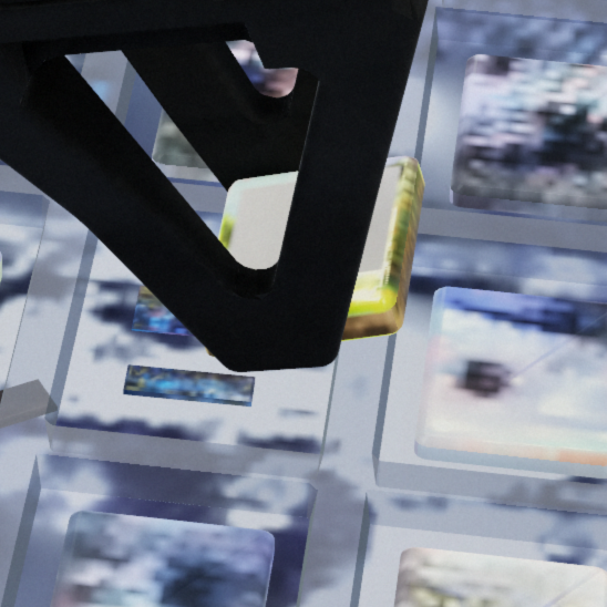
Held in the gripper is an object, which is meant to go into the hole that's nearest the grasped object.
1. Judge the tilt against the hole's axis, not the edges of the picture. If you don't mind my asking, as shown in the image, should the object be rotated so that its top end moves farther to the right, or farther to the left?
Its top end should move 18° farther to the right.
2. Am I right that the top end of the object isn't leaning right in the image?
Yes
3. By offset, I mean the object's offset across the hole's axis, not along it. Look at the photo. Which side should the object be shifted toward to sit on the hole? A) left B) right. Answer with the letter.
A
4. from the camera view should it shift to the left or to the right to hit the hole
to the left
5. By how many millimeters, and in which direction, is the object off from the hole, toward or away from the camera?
1.5 mm toward the camera
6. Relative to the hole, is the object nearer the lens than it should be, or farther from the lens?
Nearer
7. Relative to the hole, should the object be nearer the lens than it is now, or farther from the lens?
Farther
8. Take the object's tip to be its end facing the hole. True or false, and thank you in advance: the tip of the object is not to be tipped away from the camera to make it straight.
False
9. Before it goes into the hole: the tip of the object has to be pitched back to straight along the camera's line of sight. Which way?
Away from the lens
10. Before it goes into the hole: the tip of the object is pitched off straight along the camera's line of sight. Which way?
Toward the lens
